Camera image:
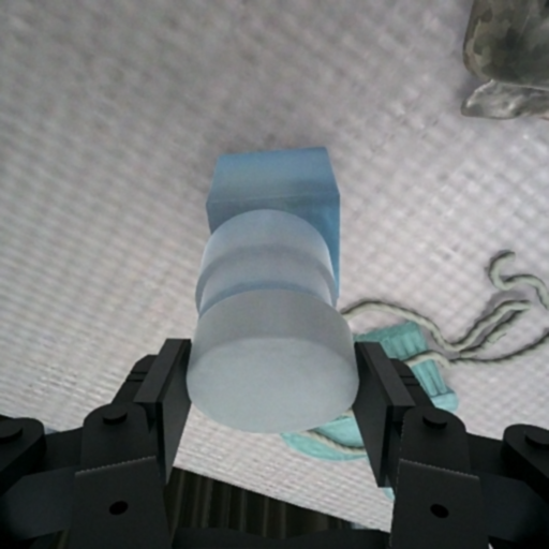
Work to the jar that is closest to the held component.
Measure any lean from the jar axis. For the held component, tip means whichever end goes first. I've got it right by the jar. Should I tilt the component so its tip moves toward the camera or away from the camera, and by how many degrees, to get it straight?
Tip away from the camera, 7°

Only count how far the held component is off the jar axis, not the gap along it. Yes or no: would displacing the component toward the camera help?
Yes

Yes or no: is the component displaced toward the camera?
No

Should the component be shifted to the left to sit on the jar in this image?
Yes

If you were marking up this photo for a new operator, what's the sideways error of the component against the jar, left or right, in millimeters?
Right, 2.1 mm
